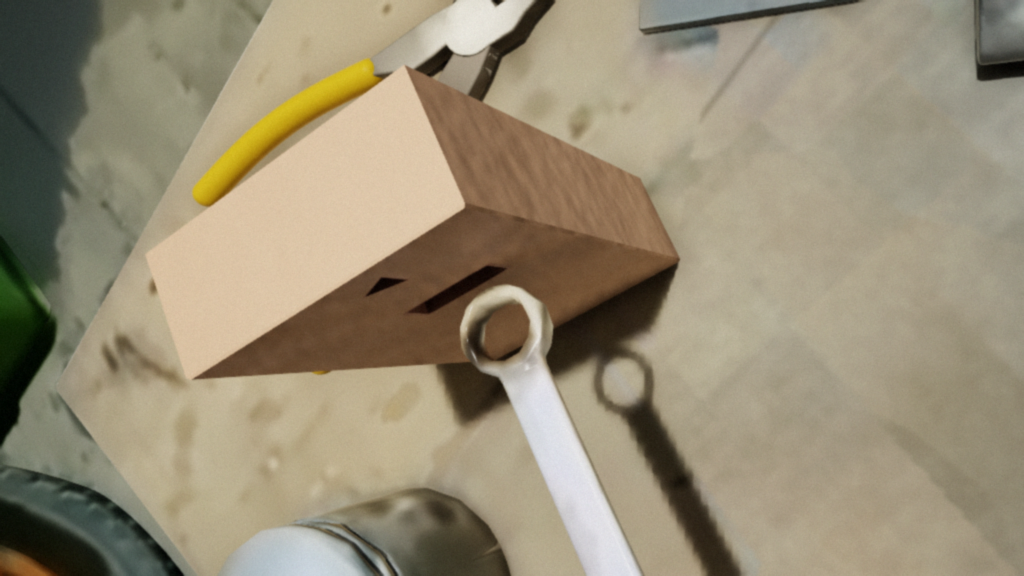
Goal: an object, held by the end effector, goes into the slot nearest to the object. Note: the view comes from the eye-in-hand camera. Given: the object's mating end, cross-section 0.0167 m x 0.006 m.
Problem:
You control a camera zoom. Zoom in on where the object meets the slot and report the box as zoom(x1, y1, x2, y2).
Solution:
zoom(150, 26, 700, 576)
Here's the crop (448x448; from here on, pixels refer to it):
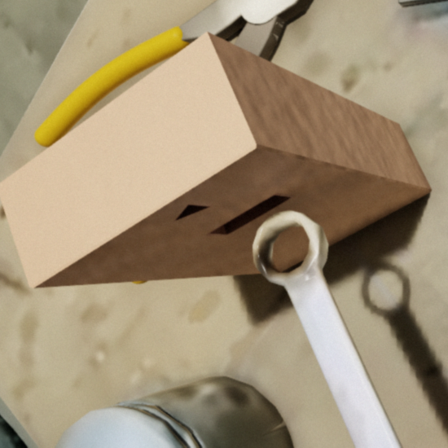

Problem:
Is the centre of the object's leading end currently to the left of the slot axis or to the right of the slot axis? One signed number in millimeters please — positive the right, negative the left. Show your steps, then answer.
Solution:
Leading end at [276, 218], slot at [250, 215]
Gap along the axis ≈ 3.6 mm
Pushed straight in, it lands at [270, 204]
Its miss has a component of 23.3 px to the right
Scale that way ≈ 4.32 px/mm
Offset = 23.3 / 4.32 = 5.4 mm
So: 5.4

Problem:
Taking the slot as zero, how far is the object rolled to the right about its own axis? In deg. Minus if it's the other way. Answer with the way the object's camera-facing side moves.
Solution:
7

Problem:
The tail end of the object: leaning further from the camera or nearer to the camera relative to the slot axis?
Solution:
Nearer
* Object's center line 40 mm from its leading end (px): [349, 379]
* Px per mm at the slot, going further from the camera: 1.1
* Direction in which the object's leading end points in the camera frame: [-0.39, -0.84, 0.38]
